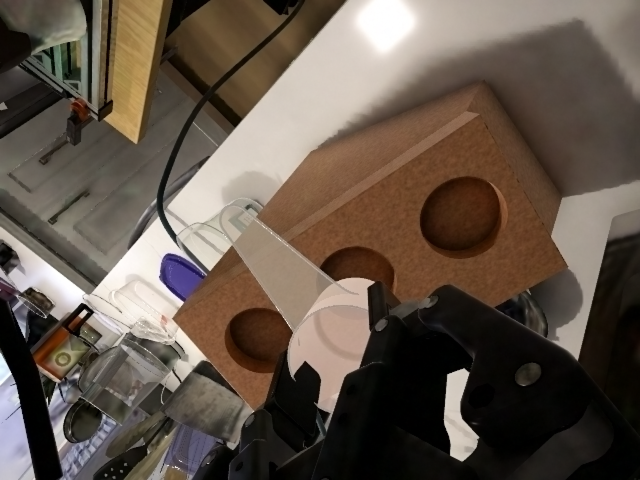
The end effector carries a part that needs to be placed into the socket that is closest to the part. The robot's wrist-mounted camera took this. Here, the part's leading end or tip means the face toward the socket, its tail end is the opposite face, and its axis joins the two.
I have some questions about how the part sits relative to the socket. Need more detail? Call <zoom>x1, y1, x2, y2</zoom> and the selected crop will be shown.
<zoom>230, 170, 430, 370</zoom>
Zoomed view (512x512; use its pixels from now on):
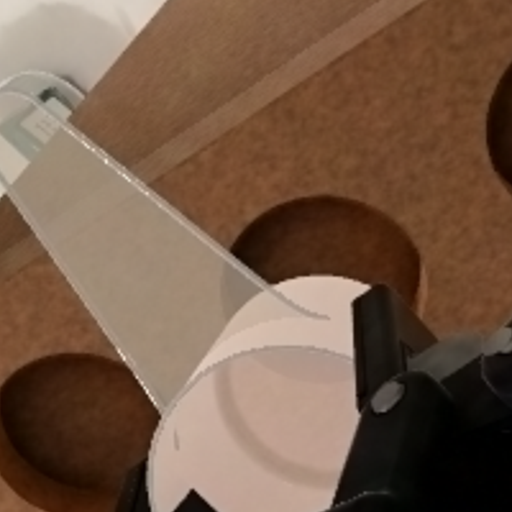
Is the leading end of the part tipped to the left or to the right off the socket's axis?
Right
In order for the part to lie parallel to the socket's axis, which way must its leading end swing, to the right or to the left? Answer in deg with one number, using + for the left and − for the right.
6
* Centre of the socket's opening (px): (322, 292)
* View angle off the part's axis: 22°
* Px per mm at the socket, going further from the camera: 4.0
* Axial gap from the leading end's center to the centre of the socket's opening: 36.0 mm
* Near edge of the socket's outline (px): (318, 195)
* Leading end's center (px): (325, 379)
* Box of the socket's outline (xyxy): [221, 195, 426, 382]
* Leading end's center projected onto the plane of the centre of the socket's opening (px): (322, 301)
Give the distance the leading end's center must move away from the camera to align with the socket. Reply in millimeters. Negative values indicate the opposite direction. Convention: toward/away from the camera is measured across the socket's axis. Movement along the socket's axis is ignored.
-2.2
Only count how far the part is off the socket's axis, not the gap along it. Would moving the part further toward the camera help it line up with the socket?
Yes
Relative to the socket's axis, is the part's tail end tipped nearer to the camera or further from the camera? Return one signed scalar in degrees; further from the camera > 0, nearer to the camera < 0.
-8
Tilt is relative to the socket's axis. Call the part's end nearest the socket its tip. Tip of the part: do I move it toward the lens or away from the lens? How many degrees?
Toward the lens, 8°
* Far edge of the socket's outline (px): (326, 383)
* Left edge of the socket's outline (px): (220, 295)
